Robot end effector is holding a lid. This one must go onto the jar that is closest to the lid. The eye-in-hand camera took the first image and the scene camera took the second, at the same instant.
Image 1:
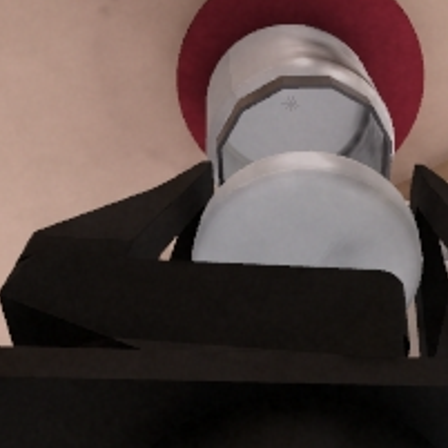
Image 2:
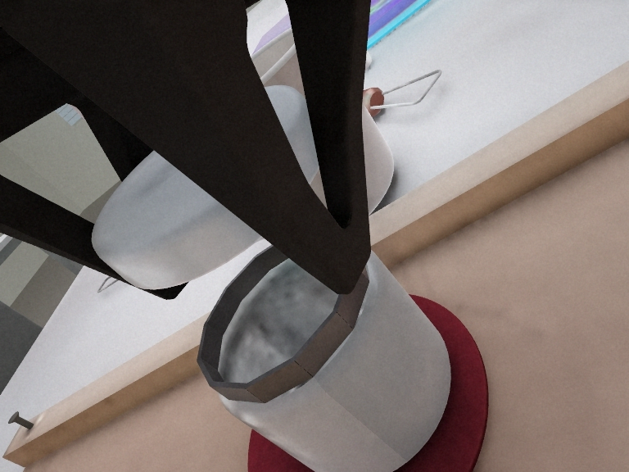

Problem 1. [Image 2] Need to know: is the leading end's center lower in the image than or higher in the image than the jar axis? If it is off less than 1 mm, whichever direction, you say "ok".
Higher
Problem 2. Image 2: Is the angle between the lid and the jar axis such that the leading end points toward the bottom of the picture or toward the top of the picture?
Down
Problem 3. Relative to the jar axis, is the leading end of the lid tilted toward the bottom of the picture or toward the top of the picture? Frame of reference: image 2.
Down
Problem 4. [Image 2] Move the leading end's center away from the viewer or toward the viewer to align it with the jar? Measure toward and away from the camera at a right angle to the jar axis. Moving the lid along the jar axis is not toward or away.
Toward
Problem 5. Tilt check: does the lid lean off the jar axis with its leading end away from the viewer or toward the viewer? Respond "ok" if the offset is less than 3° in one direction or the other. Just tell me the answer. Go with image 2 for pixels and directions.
Away
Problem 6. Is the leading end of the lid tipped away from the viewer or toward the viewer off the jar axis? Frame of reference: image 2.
Away
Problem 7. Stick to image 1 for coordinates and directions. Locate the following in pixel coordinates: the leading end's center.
[309, 251]
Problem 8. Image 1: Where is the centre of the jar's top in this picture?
[306, 167]
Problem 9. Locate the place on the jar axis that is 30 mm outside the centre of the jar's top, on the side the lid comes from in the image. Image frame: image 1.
[320, 218]
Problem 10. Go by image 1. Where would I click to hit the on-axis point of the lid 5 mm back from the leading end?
[309, 261]
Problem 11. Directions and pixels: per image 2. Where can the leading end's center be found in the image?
[219, 192]
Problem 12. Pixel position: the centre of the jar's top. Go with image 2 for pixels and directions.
[271, 297]
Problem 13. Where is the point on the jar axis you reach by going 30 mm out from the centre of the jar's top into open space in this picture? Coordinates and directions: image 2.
[192, 223]
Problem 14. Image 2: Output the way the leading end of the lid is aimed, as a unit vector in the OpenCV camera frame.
[0.48, 0.67, 0.57]
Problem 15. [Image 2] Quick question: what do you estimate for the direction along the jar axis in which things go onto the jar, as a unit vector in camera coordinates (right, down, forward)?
[0.59, 0.66, 0.47]
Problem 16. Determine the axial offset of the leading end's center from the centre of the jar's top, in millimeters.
30 mm
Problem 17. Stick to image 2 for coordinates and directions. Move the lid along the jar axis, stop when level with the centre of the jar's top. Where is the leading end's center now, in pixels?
[292, 266]
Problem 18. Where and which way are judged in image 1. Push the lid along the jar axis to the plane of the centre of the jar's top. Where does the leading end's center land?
[298, 197]
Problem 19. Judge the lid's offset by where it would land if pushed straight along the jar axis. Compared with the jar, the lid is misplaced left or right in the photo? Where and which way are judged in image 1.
Left
